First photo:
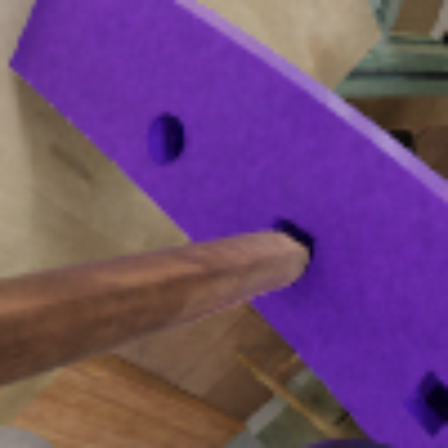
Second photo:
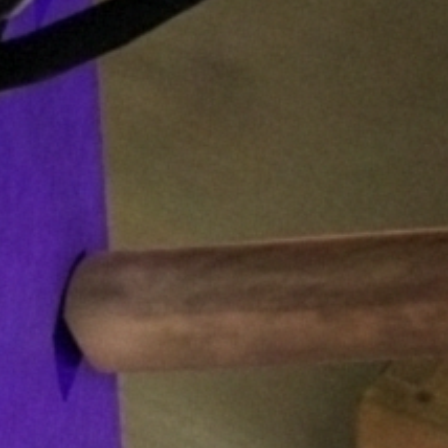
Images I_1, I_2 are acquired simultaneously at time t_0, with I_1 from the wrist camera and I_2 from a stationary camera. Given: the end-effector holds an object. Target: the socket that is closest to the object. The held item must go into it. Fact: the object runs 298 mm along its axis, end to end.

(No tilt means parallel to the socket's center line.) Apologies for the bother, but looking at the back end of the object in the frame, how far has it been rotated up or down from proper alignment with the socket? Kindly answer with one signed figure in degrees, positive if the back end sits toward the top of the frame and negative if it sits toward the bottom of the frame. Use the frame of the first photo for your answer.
-5.4°

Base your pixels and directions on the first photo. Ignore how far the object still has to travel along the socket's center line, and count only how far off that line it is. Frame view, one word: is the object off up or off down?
down

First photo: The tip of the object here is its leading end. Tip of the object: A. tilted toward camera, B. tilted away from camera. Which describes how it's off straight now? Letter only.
B

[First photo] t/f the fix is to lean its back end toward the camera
false

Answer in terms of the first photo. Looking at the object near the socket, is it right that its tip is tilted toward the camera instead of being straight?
No
